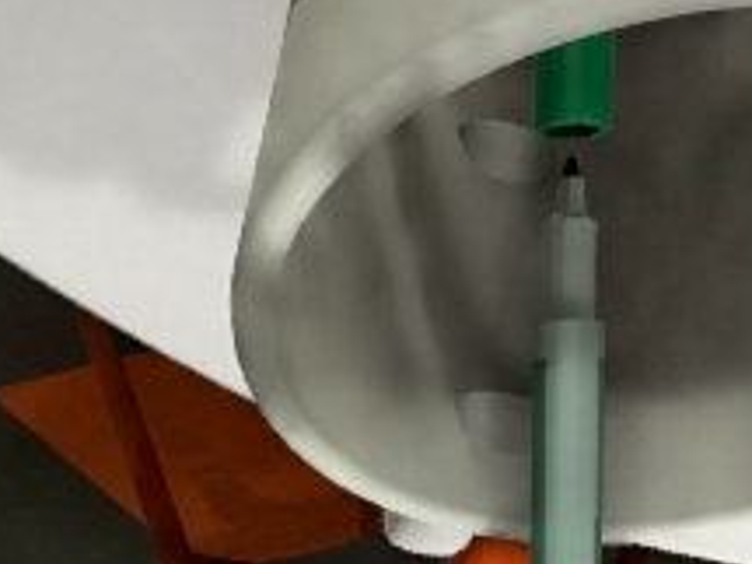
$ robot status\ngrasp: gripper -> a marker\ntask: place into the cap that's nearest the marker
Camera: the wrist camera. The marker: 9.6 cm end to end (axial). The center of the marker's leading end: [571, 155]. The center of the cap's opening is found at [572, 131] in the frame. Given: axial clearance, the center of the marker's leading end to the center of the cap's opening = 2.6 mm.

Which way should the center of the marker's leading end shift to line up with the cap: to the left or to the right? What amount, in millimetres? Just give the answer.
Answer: 0.1 mm right

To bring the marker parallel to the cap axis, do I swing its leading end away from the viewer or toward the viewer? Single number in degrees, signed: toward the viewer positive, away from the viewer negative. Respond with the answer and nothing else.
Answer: 0

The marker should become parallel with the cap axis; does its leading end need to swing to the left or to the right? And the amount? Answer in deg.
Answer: 0 degrees
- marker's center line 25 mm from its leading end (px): [568, 349]
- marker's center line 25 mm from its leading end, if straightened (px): [566, 349]
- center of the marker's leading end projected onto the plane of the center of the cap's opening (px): [571, 134]
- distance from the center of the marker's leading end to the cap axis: 1.7 mm
